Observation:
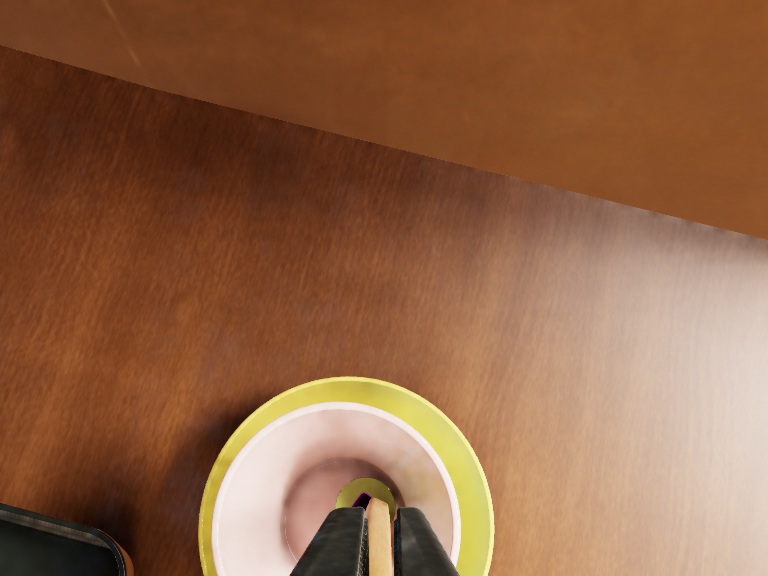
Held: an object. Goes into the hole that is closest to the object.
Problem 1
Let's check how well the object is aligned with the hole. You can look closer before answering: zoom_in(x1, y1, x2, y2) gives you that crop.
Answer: zoom_in(330, 460, 430, 560)
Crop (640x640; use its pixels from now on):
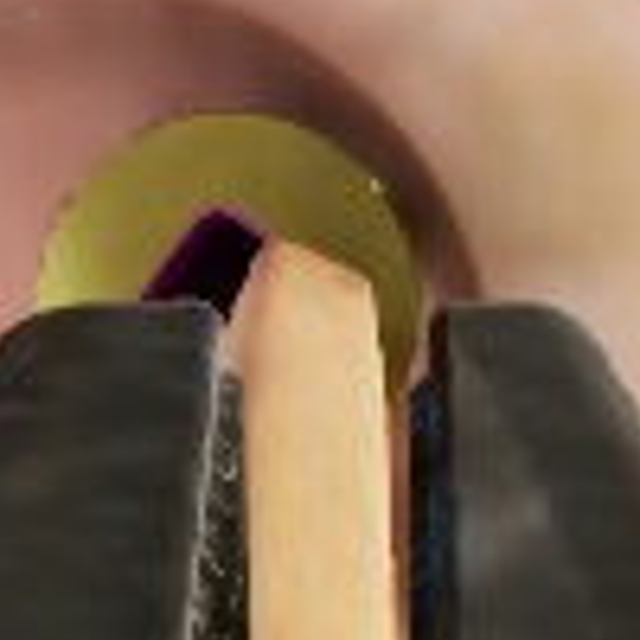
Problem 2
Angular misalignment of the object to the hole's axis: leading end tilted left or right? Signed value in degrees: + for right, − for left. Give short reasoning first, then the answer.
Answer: Leading end at [298, 313]
50 mm back along its center line: [292, 382]
If it were straight, that would be at [298, 306]
The difference has a component of 5.8 px left
At about 21.22 px/mm, that's 5.8 / 21.22 = 0.3 mm
Its tail end leans asin(0.3 / 50) = 0° that way
=> 0
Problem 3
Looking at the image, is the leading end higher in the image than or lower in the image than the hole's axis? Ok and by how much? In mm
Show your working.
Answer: Leading end at [298, 313], hole at [226, 308]
Gap along the axis ≈ 1.4 mm
Pushed straight in, it lands at [298, 313]
Its miss has a component of 5.6 px down in the image
Scale that way ≈ 18.17 px/mm
Offset = 5.6 / 18.17 = 0.3 mm
=> 0.3 mm lower
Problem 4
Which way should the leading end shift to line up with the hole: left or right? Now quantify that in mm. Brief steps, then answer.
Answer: Leading end at [298, 313], hole at [226, 308]
Gap along the axis ≈ 1.4 mm
Pushed straight in, it lands at [298, 313]
Its miss has a component of 72.3 px right
Scale that way ≈ 17.47 px/mm
Offset = 72.3 / 17.47 = 4.1 mm
=> 4.1 mm left
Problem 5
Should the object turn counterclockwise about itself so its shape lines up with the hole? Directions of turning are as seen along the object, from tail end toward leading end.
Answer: no
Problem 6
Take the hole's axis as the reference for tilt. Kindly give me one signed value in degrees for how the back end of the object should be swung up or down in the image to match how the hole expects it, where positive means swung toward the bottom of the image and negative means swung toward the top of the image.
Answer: -4°
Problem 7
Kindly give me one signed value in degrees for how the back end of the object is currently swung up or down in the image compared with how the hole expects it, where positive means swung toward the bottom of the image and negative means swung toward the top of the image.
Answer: +4°
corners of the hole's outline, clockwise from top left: [212, 199], [331, 293], [240, 418], [120, 323]
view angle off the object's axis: 4°
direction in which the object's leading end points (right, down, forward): [0.00, 0.22, 0.98]
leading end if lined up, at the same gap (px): [225, 307]
